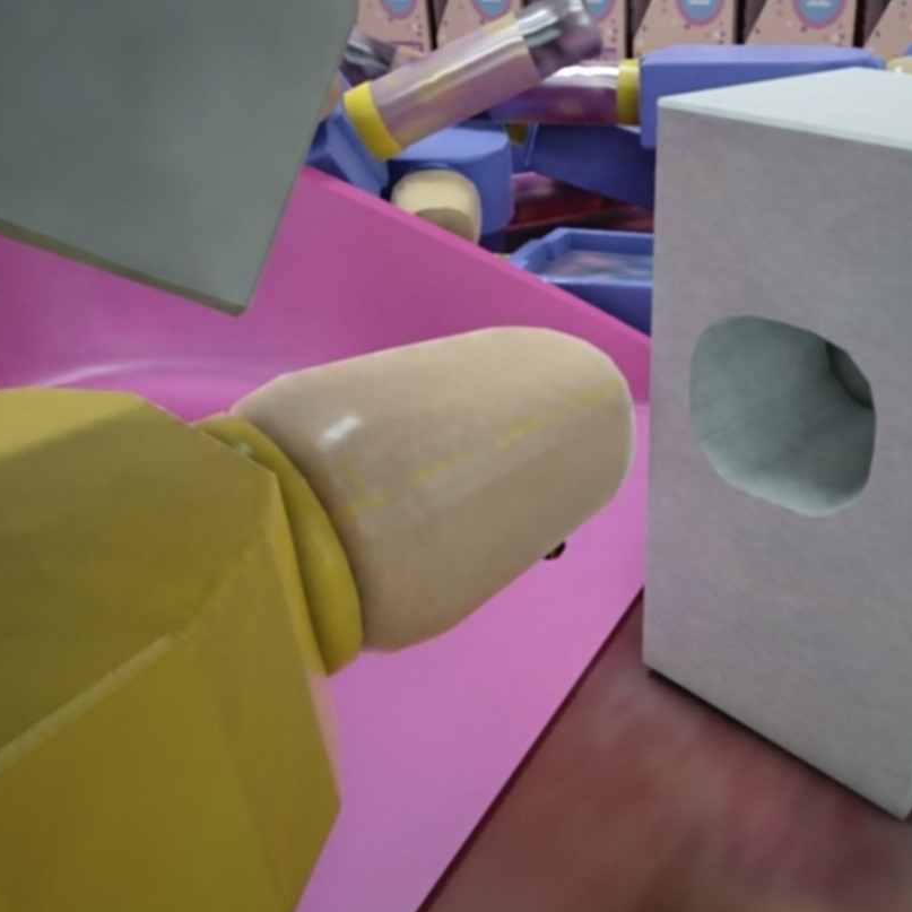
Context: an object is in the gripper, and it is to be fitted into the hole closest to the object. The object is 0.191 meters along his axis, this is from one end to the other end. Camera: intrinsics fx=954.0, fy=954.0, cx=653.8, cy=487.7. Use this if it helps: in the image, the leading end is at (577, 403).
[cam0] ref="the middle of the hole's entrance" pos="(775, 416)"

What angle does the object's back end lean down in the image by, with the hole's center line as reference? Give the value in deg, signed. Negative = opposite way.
1

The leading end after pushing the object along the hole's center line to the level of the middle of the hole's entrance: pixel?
(726, 338)

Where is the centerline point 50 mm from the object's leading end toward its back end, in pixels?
(107, 626)

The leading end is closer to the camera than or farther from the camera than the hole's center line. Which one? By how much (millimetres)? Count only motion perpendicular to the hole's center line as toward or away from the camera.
Farther, 2 mm

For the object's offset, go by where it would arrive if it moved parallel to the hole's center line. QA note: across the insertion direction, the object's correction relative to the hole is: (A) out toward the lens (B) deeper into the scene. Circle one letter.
A

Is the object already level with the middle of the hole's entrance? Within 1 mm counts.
No

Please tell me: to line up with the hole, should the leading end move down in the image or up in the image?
Down

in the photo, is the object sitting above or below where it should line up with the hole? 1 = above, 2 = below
1

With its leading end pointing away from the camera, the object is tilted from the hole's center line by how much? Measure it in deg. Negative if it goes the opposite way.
-1

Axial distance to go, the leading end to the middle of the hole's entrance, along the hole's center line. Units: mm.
27 mm
